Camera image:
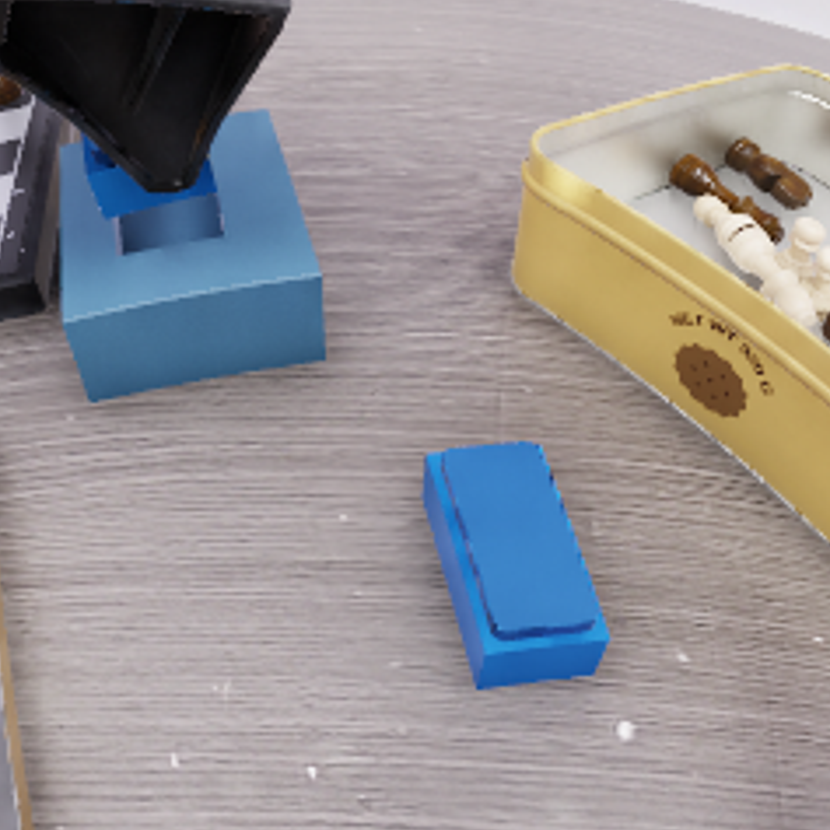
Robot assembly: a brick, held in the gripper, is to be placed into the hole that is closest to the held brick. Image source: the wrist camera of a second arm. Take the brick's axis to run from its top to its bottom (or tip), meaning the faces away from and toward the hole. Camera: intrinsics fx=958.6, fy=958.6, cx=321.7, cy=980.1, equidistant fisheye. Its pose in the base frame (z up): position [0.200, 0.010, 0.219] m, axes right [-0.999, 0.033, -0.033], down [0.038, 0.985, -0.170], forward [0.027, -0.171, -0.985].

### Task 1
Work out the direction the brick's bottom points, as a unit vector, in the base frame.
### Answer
[-0.05, -0.18, -0.98]

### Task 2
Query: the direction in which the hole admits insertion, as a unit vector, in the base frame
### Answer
[0.00, 0.00, -1.00]

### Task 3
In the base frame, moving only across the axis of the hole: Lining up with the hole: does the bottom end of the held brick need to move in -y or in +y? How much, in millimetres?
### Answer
Hard to tell from this view: somewhere between 18.0 mm -y and 8.0 mm -y. I'd look again from closer, or from another side.

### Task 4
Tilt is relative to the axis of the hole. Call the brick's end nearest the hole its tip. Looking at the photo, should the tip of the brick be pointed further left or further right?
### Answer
It should be pointed further left.

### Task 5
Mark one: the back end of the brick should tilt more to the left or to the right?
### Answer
right

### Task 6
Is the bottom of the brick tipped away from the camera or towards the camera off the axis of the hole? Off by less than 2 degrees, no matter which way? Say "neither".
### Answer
away

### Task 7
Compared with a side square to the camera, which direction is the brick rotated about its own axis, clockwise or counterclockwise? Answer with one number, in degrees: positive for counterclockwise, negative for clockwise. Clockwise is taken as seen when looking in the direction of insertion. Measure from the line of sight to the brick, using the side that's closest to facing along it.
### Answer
-4

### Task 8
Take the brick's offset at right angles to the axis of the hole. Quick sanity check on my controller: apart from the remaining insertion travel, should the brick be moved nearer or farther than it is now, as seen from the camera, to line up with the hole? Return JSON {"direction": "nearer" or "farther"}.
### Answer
{"direction": "farther"}

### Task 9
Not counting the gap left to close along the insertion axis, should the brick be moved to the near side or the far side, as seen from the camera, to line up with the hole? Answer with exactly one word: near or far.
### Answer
far

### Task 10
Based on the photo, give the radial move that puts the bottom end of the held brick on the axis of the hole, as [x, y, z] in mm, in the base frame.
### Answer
[1.0, -12.7, 0.0]

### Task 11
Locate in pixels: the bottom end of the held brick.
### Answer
(149, 140)

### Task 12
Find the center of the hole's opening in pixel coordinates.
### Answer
(163, 193)

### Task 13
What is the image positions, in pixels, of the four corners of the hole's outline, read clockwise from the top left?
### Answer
(109, 158), (205, 140), (226, 235), (116, 256)

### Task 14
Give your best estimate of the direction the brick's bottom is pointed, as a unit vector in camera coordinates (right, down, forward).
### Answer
[0.07, -0.02, 1.00]

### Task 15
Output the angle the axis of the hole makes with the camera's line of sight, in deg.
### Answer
58

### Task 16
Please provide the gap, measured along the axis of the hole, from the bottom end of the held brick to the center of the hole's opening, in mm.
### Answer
29.2

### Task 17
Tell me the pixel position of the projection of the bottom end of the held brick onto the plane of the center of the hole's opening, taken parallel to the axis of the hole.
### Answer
(164, 213)
